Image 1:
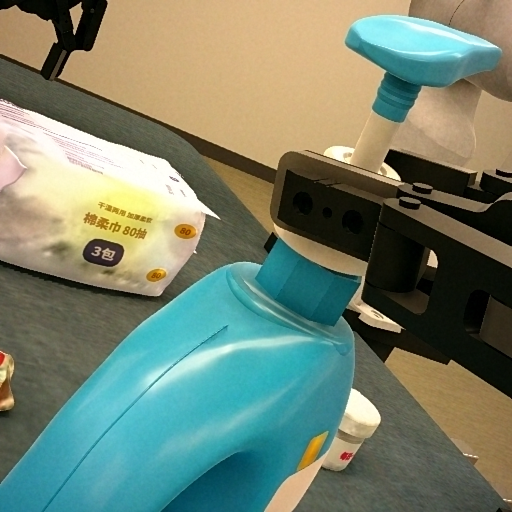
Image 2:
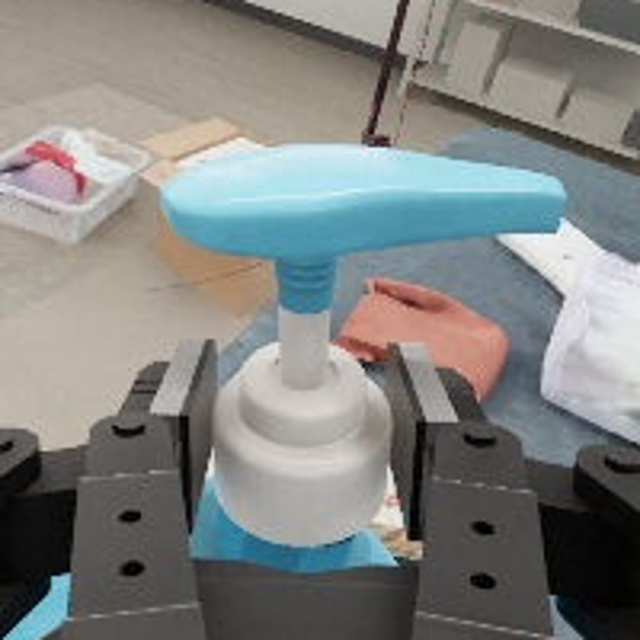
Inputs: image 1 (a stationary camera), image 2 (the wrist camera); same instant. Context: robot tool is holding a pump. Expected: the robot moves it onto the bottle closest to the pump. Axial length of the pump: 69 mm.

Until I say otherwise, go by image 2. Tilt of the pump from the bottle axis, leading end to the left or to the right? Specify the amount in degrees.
11.5° right

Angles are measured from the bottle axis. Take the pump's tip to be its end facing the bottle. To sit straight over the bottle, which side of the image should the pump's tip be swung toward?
Left

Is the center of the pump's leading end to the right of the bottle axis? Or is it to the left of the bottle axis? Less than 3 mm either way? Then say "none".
none

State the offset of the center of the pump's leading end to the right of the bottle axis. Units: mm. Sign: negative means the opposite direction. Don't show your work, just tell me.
-0.4
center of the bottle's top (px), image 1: (322, 255)
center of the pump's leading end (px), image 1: (328, 242)
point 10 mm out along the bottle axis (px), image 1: (339, 227)
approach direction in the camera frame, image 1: [-0.49, 0.83, 0.27]
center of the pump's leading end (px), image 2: (299, 477)
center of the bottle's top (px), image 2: (296, 493)
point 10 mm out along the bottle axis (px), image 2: (307, 459)
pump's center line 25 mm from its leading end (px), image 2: (302, 381)
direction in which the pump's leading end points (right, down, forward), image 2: [0.01, 0.86, 0.51]
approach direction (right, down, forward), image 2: [-0.19, 0.83, 0.53]
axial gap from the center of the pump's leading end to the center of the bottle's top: 4.3 mm
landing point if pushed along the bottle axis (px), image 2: (295, 492)
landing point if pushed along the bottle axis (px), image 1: (321, 254)
